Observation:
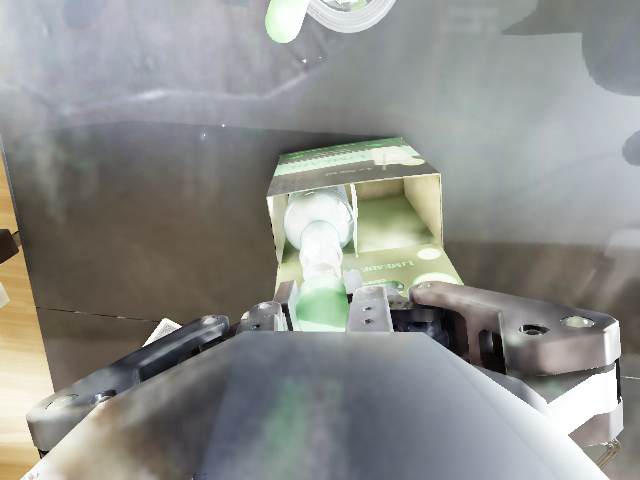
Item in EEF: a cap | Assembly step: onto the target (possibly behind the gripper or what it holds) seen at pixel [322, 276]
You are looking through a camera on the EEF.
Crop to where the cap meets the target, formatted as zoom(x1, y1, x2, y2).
zoom(260, 220, 390, 350)
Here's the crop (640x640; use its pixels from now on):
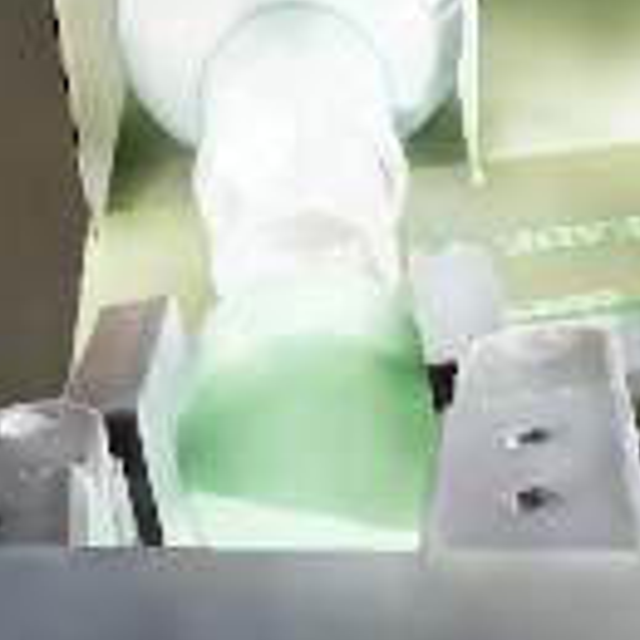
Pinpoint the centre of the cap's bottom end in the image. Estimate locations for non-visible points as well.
(310, 385)
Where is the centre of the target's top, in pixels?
(305, 278)
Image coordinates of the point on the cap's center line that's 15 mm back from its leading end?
(311, 439)
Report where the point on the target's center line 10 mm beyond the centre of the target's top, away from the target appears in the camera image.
(308, 331)
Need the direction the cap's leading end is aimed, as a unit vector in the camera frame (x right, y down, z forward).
[0.00, -0.17, 0.99]
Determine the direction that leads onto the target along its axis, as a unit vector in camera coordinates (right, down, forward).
[-0.03, -0.46, 0.89]
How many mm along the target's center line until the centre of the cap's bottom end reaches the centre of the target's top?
19.1 mm
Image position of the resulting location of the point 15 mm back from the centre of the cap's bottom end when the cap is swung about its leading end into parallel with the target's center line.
(316, 483)
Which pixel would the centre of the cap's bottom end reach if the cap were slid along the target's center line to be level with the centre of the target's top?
(304, 279)
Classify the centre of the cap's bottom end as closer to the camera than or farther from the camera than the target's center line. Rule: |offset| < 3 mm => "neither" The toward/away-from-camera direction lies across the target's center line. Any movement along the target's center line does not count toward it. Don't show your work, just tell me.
neither
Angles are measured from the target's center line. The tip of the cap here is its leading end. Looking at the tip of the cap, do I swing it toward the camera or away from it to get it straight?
Toward
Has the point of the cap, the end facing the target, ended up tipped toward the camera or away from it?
Away from it
